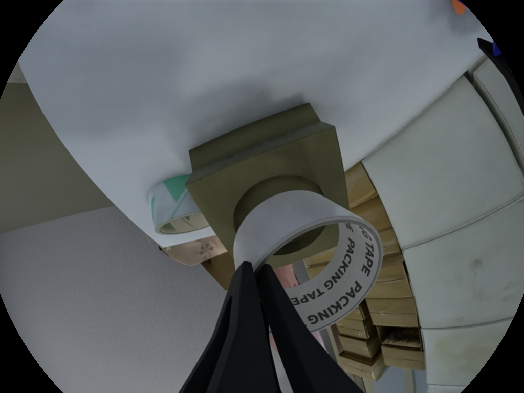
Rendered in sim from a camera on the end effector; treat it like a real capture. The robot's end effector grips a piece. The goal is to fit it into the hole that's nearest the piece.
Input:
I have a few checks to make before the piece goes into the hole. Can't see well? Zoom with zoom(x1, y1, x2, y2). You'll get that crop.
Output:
zoom(140, 90, 410, 360)
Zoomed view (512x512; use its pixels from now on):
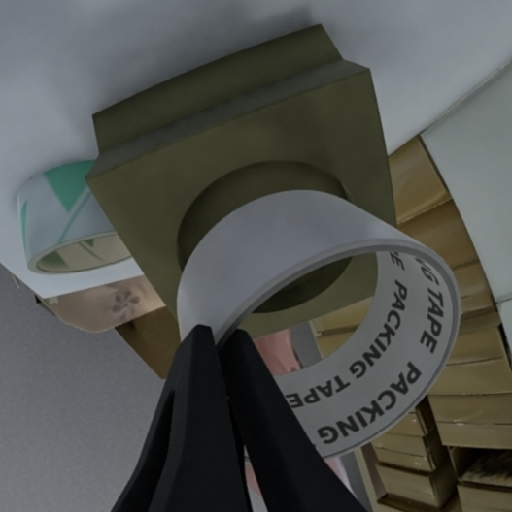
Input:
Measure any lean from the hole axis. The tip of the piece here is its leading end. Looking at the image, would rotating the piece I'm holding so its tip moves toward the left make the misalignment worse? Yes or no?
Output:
Yes
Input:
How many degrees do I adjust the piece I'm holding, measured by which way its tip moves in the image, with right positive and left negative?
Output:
9.5°
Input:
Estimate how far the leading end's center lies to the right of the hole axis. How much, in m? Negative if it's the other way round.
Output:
0.001
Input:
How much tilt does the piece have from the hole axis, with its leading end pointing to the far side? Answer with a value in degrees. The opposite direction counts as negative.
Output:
10.6
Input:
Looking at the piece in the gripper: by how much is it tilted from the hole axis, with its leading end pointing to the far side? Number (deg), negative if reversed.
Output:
10.6
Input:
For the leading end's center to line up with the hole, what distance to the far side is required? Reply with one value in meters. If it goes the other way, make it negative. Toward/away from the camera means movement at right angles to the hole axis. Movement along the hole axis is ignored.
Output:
0.001
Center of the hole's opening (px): [271, 247]
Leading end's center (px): [289, 298]
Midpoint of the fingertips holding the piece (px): [210, 338]
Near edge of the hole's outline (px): [244, 165]
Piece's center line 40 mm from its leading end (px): [335, 365]
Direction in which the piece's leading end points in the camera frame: [-0.20, -0.27, 0.94]
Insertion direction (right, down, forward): [-0.10, -0.48, 0.87]
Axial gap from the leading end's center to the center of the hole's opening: 0.034 m
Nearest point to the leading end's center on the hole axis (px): [288, 299]
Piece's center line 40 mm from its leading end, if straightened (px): [318, 388]
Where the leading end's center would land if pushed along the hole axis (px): [272, 246]
